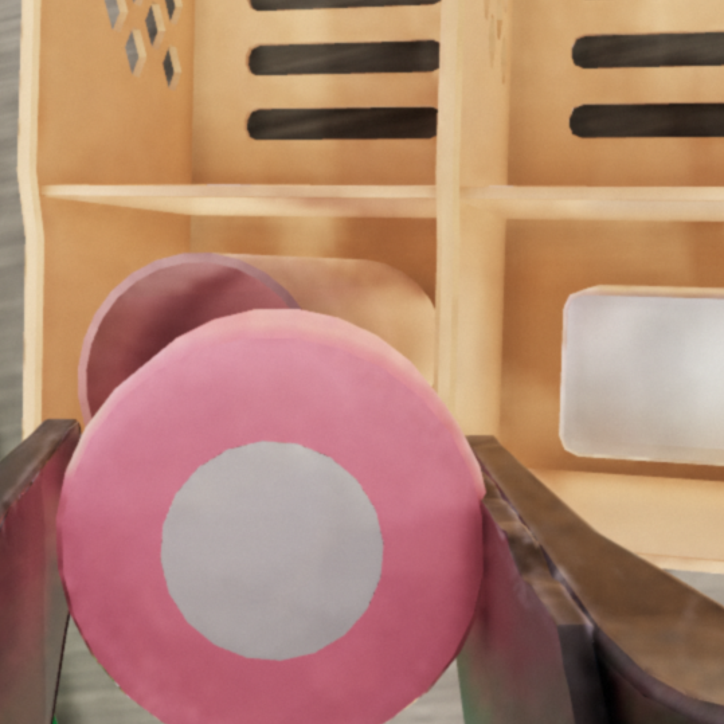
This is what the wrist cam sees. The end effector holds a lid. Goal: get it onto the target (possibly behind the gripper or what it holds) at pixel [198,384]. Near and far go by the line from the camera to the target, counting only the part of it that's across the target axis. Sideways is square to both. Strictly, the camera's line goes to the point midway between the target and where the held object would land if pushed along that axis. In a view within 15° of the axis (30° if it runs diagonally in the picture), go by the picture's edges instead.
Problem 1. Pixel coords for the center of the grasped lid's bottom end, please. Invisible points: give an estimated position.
[279, 494]

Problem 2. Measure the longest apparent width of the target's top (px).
266 px

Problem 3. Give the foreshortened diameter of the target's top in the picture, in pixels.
247 px

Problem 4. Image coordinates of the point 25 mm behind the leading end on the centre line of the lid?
[271, 551]

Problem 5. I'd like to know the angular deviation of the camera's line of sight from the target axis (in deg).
21°

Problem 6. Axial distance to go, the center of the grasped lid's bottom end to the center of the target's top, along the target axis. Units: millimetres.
40.0 mm

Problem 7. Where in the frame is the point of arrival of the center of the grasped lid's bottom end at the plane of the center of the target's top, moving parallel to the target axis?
[355, 447]

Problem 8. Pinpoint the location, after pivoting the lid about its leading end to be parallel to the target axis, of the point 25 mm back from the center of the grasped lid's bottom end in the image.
[206, 539]

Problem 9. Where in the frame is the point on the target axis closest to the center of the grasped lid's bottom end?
[85, 413]

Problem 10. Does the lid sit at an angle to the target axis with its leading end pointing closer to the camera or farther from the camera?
Farther

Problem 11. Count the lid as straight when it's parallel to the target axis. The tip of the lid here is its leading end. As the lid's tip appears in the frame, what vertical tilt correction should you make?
Tip tilted down

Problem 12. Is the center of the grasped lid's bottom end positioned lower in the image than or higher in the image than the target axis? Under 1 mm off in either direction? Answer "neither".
Lower

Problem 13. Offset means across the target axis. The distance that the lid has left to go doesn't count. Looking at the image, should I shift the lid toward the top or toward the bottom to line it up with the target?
Shift it toward the top of the image.

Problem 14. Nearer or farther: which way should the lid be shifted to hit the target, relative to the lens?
Farther

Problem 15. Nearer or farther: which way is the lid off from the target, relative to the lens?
Nearer
